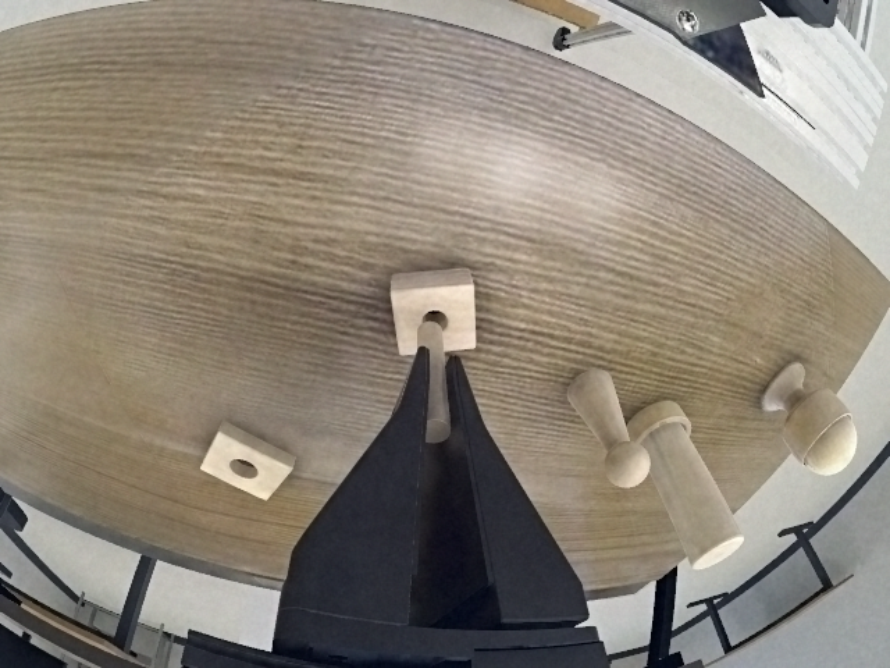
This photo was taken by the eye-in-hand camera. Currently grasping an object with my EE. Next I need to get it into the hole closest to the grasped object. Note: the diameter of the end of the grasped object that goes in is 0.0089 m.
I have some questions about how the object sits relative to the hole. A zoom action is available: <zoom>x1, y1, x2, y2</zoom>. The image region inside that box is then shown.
<zoom>360, 270, 500, 410</zoom>
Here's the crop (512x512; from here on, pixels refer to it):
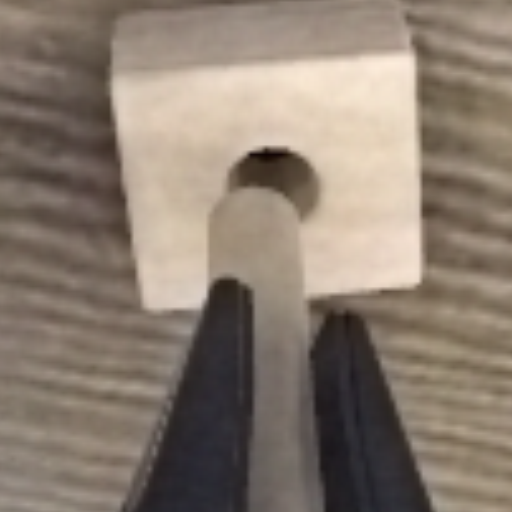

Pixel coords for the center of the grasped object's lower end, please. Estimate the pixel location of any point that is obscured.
(253, 222)

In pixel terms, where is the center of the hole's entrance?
(272, 192)

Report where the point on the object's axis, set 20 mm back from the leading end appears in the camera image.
(259, 348)

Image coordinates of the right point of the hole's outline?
(320, 188)

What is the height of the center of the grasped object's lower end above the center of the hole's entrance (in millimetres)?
8.5 mm

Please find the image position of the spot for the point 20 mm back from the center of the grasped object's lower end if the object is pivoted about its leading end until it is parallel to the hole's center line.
(262, 348)

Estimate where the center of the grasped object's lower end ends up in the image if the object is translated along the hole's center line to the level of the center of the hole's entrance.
(250, 177)

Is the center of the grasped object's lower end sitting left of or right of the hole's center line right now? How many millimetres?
Left, 2.1 mm

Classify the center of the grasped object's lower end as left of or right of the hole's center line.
Left

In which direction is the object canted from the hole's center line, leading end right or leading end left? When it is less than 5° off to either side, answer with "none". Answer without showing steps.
none

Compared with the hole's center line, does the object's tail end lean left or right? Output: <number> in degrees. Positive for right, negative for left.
-0.8
